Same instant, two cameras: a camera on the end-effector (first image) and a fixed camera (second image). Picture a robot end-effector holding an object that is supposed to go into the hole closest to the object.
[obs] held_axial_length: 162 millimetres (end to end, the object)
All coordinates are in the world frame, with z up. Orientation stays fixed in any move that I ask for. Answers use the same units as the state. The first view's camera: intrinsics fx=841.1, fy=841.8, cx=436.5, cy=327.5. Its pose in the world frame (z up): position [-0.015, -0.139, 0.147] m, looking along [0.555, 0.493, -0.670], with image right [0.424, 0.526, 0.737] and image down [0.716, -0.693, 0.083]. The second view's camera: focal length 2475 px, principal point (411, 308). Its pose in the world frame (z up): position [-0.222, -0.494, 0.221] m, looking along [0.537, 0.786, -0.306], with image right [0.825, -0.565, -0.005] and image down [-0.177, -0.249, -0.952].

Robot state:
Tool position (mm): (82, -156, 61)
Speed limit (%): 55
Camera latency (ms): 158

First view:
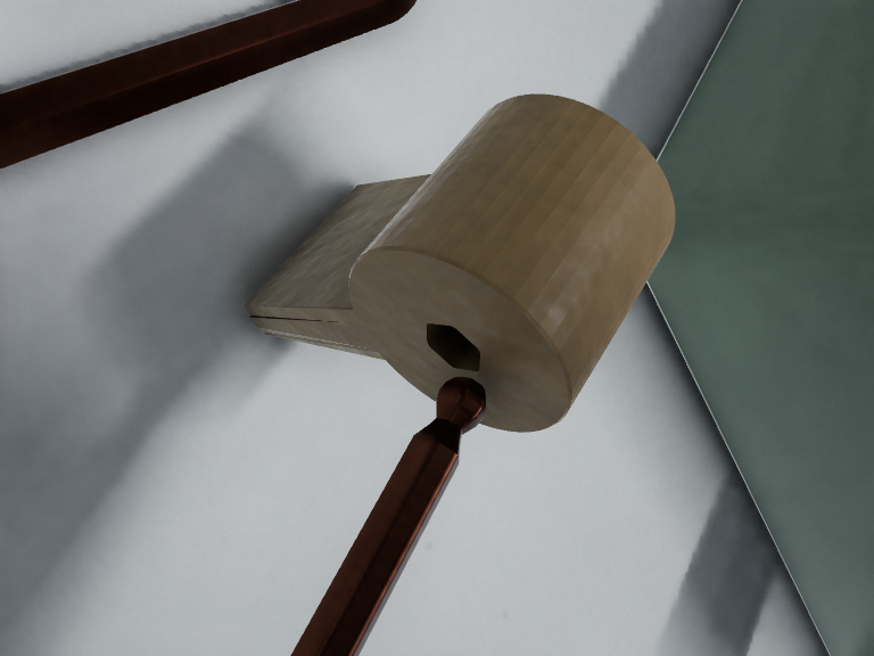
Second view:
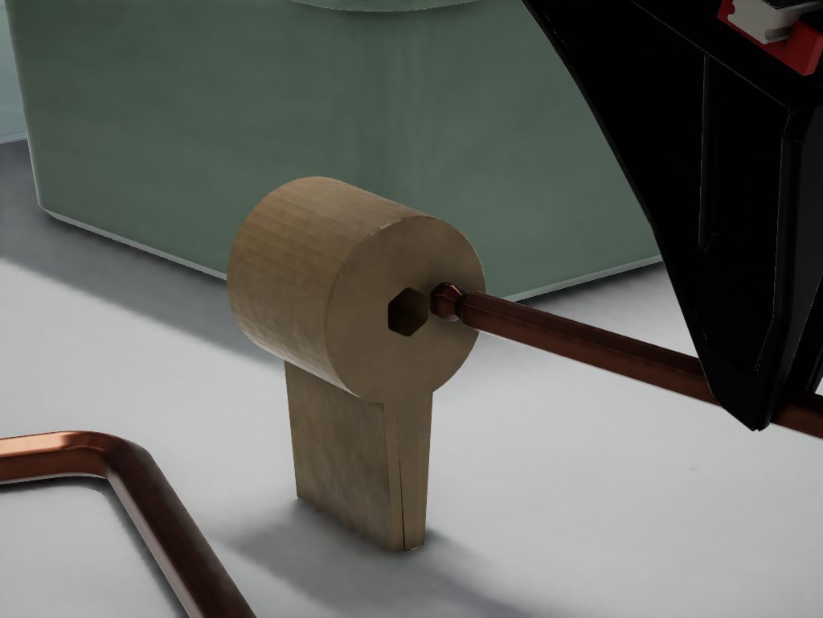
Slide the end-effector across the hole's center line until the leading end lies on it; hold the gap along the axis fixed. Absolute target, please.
(76, -156, 58)
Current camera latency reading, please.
158 ms
